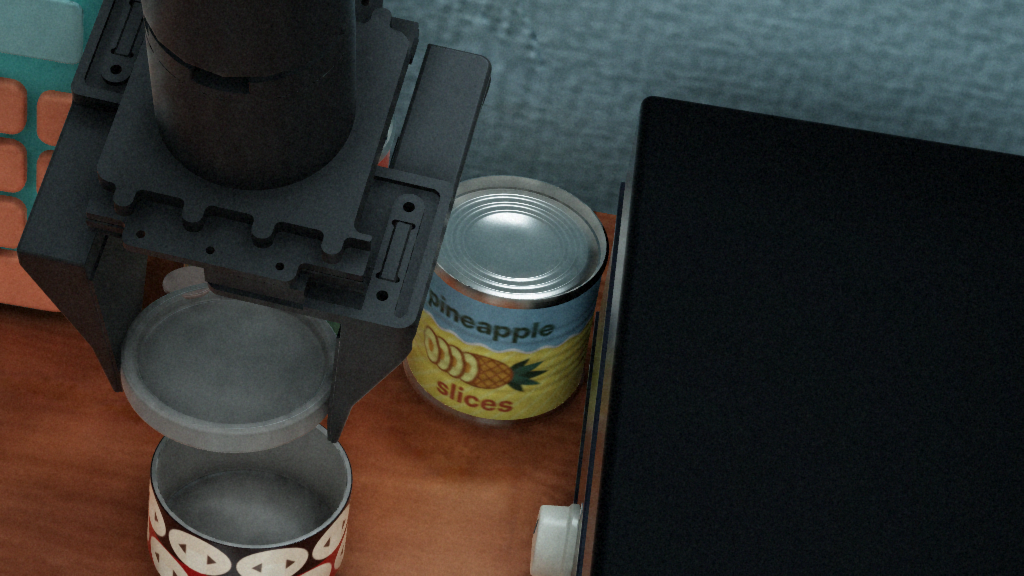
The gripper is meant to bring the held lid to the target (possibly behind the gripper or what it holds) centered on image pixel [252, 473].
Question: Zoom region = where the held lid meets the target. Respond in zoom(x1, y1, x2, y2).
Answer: zoom(0, 56, 520, 576)
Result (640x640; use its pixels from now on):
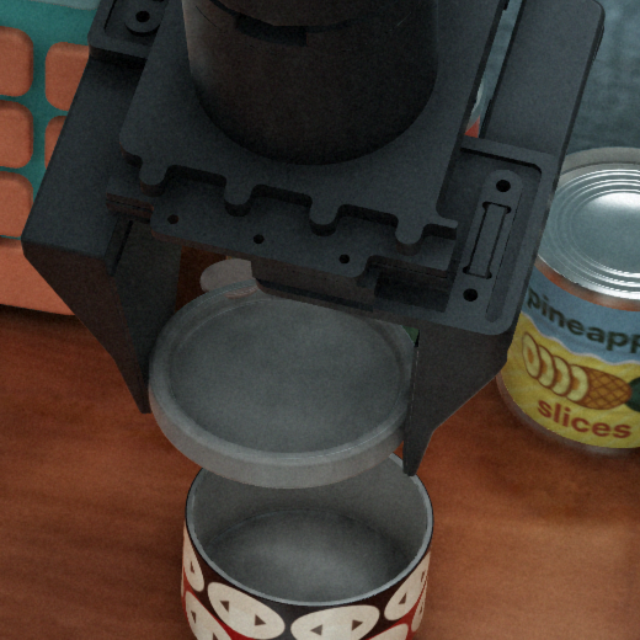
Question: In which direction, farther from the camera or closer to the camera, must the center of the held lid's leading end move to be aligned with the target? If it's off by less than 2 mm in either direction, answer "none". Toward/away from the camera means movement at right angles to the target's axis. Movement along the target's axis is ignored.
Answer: closer
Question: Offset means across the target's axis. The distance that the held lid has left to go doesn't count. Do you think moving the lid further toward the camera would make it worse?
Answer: No
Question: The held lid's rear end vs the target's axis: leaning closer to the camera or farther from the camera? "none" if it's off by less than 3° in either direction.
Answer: none
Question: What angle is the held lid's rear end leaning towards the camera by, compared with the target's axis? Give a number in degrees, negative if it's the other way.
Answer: -1
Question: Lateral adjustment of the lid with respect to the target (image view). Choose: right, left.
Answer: Right
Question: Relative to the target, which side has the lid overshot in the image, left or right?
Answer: Left
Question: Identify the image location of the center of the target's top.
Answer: (310, 513)
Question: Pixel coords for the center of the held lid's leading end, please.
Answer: (284, 393)
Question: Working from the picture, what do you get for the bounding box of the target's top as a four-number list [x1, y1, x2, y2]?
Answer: [184, 424, 434, 607]
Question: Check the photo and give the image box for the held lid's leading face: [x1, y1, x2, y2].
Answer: [148, 301, 418, 490]
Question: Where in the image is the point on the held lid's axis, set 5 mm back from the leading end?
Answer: (285, 378)
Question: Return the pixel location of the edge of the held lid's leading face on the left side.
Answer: (148, 384)
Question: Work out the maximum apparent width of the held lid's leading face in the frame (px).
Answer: 270 px
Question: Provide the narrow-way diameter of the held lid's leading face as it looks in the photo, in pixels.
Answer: 187 px
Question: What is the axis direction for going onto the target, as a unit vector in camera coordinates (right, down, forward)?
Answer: [-0.12, 0.73, 0.67]
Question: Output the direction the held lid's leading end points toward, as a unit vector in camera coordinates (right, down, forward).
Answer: [-0.11, 0.74, 0.67]
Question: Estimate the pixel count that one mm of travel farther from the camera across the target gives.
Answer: 2.9
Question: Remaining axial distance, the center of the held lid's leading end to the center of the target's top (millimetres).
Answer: 31.7 mm
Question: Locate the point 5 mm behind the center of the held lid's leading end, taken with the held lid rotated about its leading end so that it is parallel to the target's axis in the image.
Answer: (285, 378)
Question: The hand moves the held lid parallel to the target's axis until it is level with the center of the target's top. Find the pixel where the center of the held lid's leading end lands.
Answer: (278, 481)
